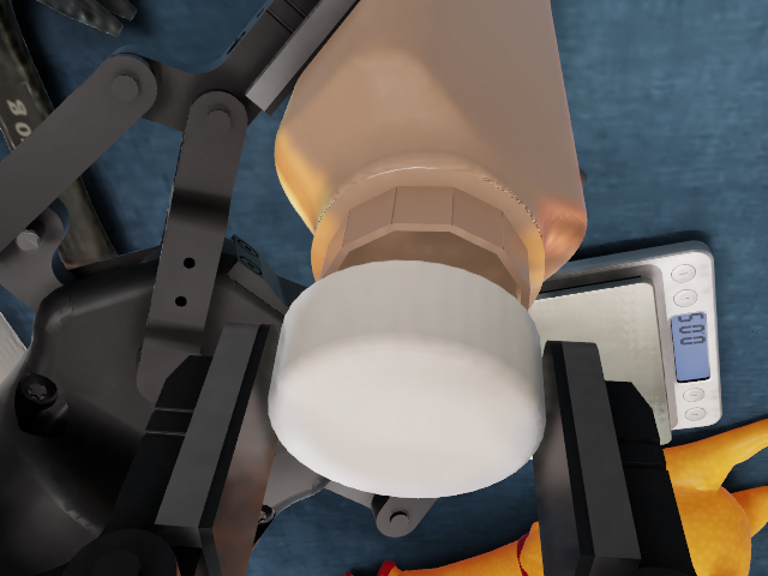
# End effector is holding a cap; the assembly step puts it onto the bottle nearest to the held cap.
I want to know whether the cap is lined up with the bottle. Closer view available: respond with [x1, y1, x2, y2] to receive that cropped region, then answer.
[150, 136, 590, 576]
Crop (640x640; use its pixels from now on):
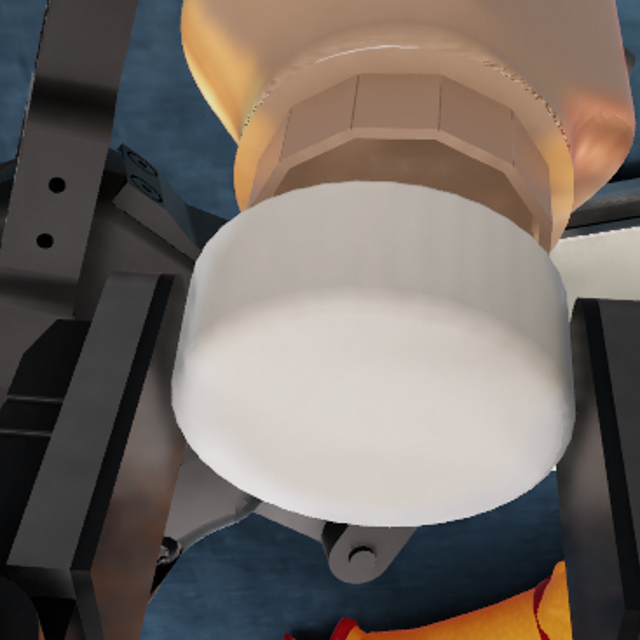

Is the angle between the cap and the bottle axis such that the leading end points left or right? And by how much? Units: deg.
1° left

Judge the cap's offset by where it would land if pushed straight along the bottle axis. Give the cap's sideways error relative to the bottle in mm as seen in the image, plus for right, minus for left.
-1.6 mm

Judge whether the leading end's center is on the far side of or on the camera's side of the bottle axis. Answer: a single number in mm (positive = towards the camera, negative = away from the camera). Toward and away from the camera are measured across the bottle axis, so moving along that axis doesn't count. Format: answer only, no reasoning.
-0.2

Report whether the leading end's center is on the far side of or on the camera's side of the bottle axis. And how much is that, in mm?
0.2 mm to the far side

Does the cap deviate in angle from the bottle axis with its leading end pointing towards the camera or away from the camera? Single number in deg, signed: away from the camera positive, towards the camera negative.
-7

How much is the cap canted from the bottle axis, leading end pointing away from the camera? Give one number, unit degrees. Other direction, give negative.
-7
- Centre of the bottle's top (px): (398, 250)
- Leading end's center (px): (378, 310)
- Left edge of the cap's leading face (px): (191, 296)
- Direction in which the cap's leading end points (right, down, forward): [0.08, -0.74, 0.67]
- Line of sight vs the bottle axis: 42°
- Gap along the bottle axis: 9.7 mm
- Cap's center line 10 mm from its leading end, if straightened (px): (372, 379)
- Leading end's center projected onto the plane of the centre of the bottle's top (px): (384, 250)
